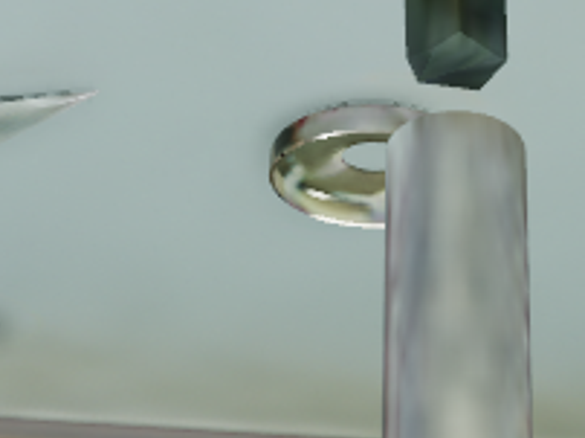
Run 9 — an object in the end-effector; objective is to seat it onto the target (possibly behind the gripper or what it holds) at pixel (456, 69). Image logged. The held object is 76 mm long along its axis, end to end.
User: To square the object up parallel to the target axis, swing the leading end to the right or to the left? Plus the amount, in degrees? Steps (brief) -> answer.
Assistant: Leading end at [455, 154]
20 mm back along its center line: [456, 356]
If it were straight, that would be at [456, 370]
The difference has a component of 0.2 px to the left
At about 11.85 px/mm, that's 0.2 / 11.85 = 0.0 mm
Its back end leans asin(0.0 / 20) = 0° that way
Answer: 0°
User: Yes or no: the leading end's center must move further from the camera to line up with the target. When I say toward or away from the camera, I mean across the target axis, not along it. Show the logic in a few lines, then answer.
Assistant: Leading end at [455, 154], target at [456, 69]
Gap along the axis ≈ 7.0 mm
Pushed straight on, it lands at [455, 82]
Its miss has a component of 12.8 px further from the camera
Scale that way ≈ 5.93 px/mm
Offset = 12.8 / 5.93 = 2.2 mm
Answer: no
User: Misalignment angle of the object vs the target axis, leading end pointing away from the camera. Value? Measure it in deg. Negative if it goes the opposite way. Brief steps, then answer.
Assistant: Leading end at [455, 154]
20 mm back along its center line: [456, 356]
If it were straight, that would be at [456, 370]
The difference has a component of 11.4 px nearer to the camera
At about 4.03 px/mm, that's 11.4 / 4.03 = 2.8 mm
Its back end leans asin(2.8 / 20) = 8° that way, so its leading end points further from the camera
Answer: 8
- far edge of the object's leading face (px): [456, 195]
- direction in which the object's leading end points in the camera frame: [0.00, -0.94, 0.35]
